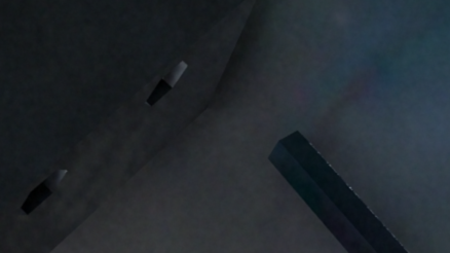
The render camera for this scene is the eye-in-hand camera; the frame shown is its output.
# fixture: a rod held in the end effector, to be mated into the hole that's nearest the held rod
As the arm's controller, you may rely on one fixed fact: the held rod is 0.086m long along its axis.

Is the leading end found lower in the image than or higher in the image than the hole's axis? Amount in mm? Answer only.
higher, 5.7 mm
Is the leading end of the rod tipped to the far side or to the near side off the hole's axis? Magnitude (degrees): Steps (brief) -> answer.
If it were straight, the rod would be seen about 85° from end-on
It's seen about 65° from end-on
Its rear end leans 85 - 65 = 20° to the near side, so its leading end points to the far side
So: far side, 20°
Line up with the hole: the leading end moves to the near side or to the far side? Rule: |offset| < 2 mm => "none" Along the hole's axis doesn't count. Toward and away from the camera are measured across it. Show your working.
Leading end at x=286, y=147, hole at x=166, y=83
Gap along the axis ≈ 22.1 mm
Pushed straight in, it lands at x=192, y=62
Its miss has a component of 4.2 px to the far side
Scale that way ≈ 1.25 px/mm
Offset = 4.2 / 1.25 = 3.4 mm
So: near side
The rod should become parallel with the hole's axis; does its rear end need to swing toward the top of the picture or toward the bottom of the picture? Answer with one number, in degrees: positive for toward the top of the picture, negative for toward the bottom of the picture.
6
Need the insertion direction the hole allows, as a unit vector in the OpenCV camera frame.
[-0.73, -0.66, 0.20]
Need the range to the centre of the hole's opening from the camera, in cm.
16.2 cm
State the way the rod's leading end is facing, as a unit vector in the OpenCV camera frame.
[-0.56, -0.64, 0.53]
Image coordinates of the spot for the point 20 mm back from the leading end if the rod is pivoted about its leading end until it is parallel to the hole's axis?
x=376, y=229
